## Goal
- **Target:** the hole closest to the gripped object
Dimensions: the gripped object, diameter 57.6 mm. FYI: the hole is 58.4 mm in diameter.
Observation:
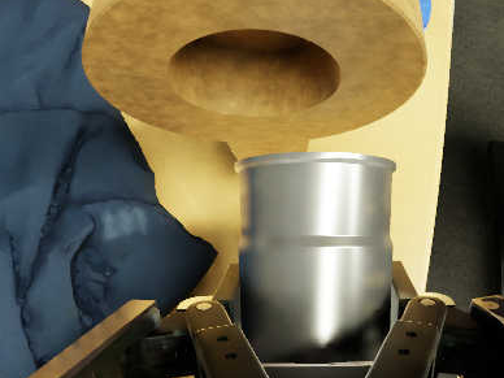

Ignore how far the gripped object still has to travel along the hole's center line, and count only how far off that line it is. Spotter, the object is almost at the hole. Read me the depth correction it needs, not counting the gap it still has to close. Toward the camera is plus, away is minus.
+21 mm
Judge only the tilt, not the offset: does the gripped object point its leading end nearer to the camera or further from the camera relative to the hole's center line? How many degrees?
Nearer, 12°
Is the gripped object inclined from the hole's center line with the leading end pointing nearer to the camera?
Yes
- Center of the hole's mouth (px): (253, 79)
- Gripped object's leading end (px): (315, 165)
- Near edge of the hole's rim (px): (247, 28)
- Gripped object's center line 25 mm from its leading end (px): (315, 235)
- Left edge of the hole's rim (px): (167, 82)
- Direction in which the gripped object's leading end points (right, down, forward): [0.00, -1.00, -0.05]
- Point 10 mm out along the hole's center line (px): (252, 105)
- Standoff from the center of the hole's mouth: 23 mm
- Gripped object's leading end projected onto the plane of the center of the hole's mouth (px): (314, 107)
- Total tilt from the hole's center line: 12°
